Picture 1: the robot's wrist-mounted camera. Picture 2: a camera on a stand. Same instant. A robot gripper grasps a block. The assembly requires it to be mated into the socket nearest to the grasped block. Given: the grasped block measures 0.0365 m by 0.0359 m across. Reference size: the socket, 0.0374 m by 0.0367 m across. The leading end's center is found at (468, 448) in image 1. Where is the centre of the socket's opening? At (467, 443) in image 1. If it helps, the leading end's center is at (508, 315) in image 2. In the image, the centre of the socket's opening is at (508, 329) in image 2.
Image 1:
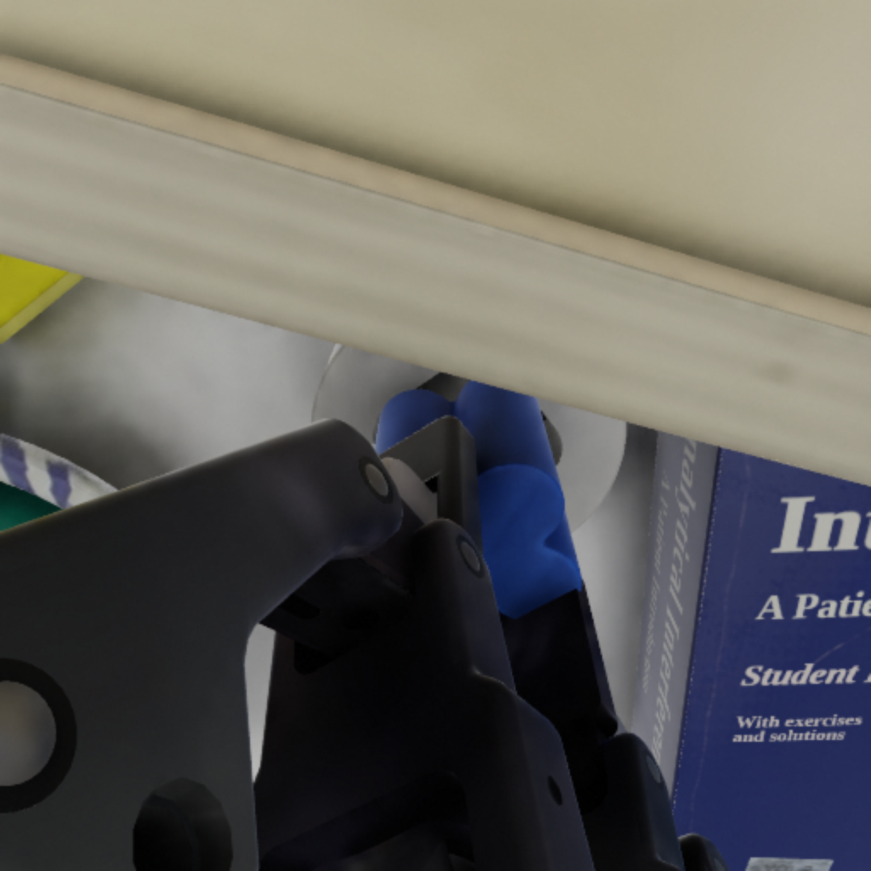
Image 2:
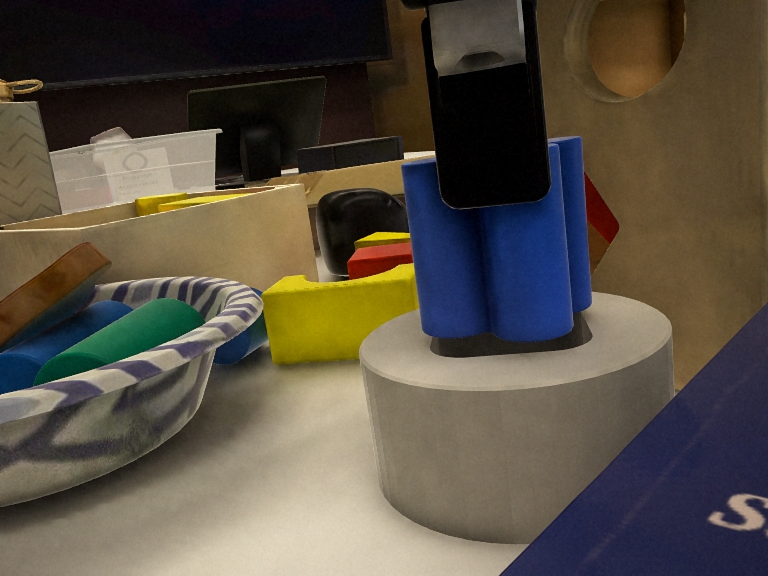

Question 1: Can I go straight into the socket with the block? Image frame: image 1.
Not yet. Roll the block 21.9° counterclockwise, as seen from its back end. Then slide it straight in.
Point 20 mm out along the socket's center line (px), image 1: (469, 488)
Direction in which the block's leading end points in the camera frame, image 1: [0.01, -0.48, 0.88]
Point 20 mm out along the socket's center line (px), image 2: (500, 249)
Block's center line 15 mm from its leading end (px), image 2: (502, 256)
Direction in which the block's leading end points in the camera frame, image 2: [0.14, 0.96, 0.24]
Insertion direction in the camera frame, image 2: [0.14, 0.96, 0.23]
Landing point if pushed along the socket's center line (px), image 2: (509, 328)
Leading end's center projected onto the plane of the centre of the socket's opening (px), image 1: (467, 441)

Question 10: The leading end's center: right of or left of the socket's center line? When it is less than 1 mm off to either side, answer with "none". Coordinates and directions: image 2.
none
